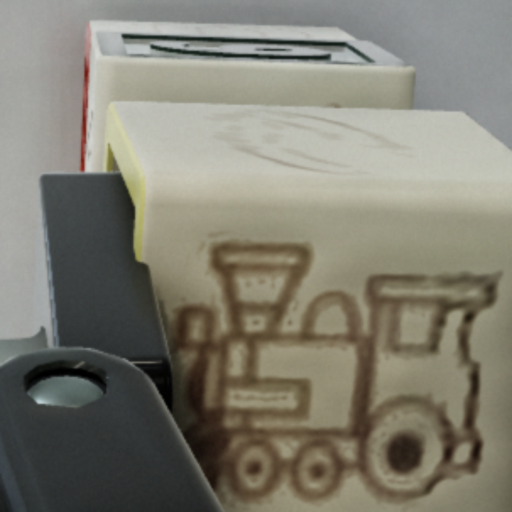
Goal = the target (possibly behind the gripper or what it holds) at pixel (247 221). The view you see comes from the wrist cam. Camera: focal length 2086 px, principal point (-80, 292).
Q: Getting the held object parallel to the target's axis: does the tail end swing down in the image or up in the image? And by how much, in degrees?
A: Up, 5 deg
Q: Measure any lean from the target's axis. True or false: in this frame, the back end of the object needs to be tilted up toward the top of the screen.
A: True
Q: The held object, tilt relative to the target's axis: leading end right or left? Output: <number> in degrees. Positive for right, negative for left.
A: -4
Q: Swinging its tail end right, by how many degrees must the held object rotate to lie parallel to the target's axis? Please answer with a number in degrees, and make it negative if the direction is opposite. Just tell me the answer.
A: -4
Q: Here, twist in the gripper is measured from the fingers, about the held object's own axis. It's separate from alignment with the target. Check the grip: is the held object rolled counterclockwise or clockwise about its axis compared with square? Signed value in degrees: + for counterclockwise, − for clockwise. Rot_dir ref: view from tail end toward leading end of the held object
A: -2
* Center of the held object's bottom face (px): (271, 264)
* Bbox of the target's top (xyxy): [81, 53, 419, 385]
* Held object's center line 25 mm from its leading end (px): (326, 355)
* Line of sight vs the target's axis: 11 deg
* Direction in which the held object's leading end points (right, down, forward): [0.00, -0.28, 0.96]
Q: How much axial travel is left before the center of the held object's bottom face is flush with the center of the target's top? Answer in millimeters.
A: Hard to tell from nearly end-on: roughly 12 to 33 mm. A side view would settle it.
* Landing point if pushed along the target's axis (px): (249, 223)
